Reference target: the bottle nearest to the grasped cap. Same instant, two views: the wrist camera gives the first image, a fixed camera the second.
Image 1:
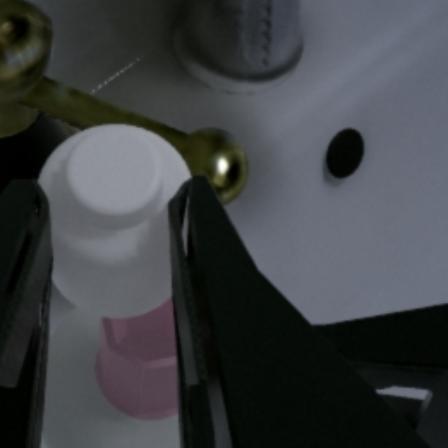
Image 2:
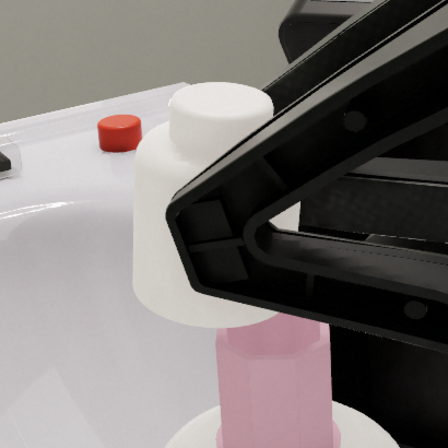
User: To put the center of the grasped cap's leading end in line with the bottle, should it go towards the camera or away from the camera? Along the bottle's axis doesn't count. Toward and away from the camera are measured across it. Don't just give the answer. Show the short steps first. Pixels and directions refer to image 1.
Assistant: Image 1: leading end at (118, 249), bottle at (154, 320)
Image 2: leading end at (212, 284), bottle at (273, 331)
Let g be the gap along the axis, d the offset away from image 1's camera, and s the offset to the right in image 1
s ≈ -6.7 mm
In image 1 it looks 10.8 mm out along the axis: 0.44 g + 0.9 d + 0.03 s = 10.8
In image 2 it looks 7.2 mm out along the axis: 0.87 g + 0.13 d + 0.47 s = 7.2
Solving: g = 10.9 mm, d = 6.9 mm
Answer: Towards
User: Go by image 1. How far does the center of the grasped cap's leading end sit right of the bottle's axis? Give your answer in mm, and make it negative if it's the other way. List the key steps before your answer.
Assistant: Leading end at (118, 249), bottle at (154, 320)
Gap along the axis ≈ 10.7 mm
Pushed straight on, it lands at (117, 280)
Its miss has a component of 39.4 px left
Scale that way ≈ 5.91 px/mm
Offset = 39.4 / 5.91 = 6.7 mm
Answer: -6.7
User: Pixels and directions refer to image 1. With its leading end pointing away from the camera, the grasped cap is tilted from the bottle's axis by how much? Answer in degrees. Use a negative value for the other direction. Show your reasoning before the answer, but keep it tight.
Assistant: Leading end at (118, 249)
20 mm back along its center line: (115, 197)
If it were straight, that would be at (120, 183)
The difference has a component of 13.8 px towards the camera
At about 5.71 px/mm, that's 13.8 / 5.71 = 2.4 mm
Its back end leans asin(2.4 / 20) = 7° that way, so its leading end points away from the camera
Answer: 7
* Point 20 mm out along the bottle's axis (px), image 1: (159, 262)
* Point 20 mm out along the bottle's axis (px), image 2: (267, 212)
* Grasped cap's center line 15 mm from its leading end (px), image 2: (217, 193)
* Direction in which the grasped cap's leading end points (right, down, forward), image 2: [-0.02, 0.89, 0.46]
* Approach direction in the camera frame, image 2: [0.09, 0.92, 0.39]
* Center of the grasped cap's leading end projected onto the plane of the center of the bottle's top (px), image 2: (217, 347)
